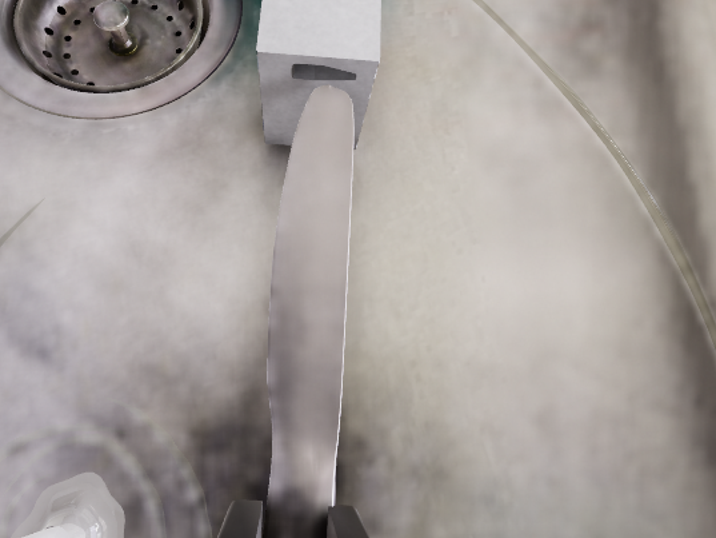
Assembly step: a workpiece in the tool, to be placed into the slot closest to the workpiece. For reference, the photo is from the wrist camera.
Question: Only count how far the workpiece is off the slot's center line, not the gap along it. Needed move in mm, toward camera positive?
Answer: -4.4 mm
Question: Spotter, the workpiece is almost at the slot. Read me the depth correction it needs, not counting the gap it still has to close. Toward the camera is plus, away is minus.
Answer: -4.4 mm
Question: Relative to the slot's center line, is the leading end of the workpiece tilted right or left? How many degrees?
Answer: 1° right
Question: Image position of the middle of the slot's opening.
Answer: (323, 73)
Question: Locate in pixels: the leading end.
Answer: (330, 85)
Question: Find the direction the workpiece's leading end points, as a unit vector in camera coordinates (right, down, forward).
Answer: [0.07, -0.94, 0.32]
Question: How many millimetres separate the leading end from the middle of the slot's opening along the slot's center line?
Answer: 7.5 mm
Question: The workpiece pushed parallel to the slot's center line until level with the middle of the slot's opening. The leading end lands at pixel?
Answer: (331, 63)
